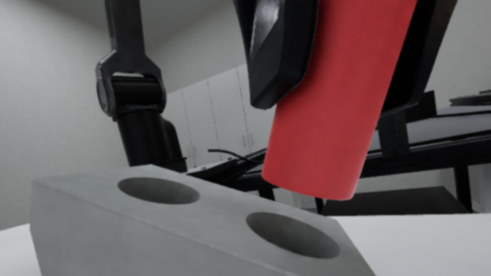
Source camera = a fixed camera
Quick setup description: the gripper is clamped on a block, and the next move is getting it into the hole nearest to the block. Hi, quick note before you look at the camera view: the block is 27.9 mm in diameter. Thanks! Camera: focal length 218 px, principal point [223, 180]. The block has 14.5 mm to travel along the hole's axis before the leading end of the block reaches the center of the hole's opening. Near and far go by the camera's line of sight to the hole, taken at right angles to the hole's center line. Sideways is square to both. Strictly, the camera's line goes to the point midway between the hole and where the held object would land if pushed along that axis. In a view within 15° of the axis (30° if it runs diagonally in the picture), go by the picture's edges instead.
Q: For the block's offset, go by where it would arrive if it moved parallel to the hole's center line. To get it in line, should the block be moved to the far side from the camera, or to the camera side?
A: To the camera side, 5 mm.
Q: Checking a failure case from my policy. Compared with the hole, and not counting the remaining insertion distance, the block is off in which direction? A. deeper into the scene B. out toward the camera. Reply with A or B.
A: A
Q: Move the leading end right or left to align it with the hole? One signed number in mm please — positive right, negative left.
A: 0
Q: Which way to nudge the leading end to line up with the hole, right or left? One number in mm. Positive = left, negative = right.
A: 0
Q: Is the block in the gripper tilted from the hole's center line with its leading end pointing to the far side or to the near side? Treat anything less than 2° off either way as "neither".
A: far side
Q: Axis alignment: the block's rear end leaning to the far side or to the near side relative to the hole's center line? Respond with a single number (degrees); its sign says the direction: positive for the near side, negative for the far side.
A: +3
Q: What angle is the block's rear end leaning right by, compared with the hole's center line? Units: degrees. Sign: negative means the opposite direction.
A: -2
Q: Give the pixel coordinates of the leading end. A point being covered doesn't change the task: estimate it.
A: [303, 185]
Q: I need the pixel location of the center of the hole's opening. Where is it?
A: [290, 231]
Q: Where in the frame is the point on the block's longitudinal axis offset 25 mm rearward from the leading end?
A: [325, 104]
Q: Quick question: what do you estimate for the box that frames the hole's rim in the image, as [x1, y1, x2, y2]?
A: [246, 212, 340, 258]
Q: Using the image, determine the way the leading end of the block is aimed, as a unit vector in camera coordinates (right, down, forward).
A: [-0.17, 0.96, 0.24]
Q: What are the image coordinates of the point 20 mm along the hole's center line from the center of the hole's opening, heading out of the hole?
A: [310, 170]
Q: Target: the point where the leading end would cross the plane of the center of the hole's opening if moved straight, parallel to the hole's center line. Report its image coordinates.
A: [290, 226]
